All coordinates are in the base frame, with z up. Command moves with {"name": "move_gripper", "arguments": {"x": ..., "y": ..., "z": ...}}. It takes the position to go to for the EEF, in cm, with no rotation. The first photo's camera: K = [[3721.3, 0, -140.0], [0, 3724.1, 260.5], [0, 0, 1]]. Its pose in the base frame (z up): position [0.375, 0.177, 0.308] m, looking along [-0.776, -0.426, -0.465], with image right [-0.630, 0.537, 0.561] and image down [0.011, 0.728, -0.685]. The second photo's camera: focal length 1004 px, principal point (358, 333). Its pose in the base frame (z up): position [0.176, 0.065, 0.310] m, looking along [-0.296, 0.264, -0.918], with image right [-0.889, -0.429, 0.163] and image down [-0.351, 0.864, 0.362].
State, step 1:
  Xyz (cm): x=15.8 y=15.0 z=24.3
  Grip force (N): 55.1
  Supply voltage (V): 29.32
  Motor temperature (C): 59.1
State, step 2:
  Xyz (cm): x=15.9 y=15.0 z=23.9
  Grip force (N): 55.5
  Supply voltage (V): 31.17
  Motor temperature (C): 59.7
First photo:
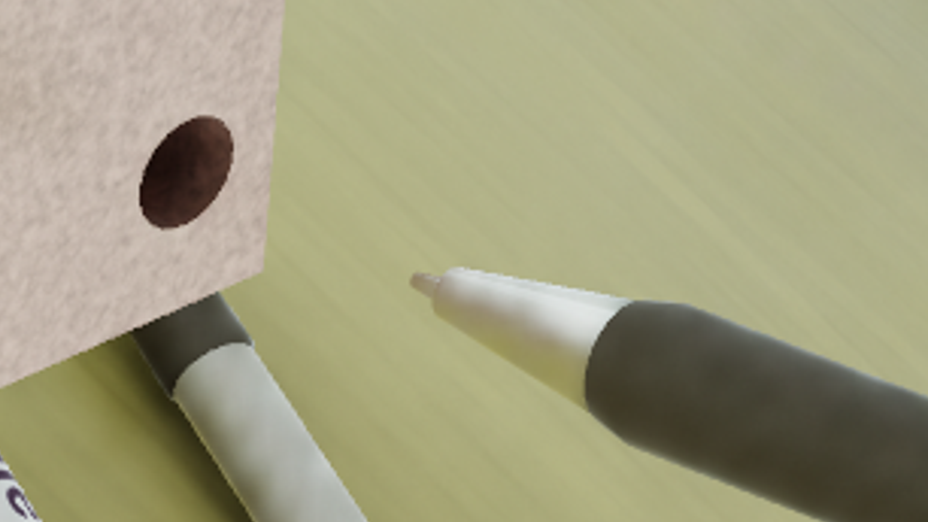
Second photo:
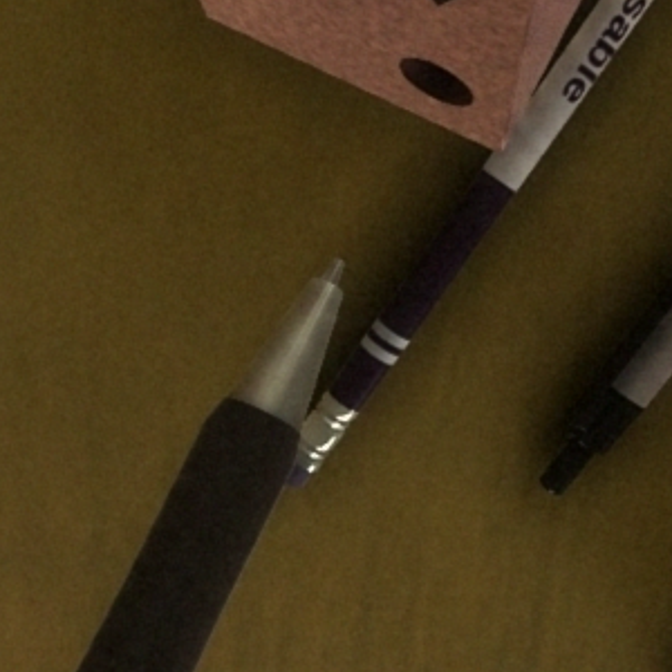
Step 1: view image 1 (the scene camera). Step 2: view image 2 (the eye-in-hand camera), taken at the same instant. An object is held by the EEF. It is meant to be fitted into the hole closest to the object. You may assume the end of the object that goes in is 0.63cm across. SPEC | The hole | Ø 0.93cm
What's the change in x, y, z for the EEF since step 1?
x=0.1 y=0.0 z=-0.4
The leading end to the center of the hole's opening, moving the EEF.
{"name": "move_gripper", "arguments": {"x": 15.5, "y": 12.9, "z": 22.8}}
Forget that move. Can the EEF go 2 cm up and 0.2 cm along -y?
{"name": "move_gripper", "arguments": {"x": 15.9, "y": 14.8, "z": 25.9}}
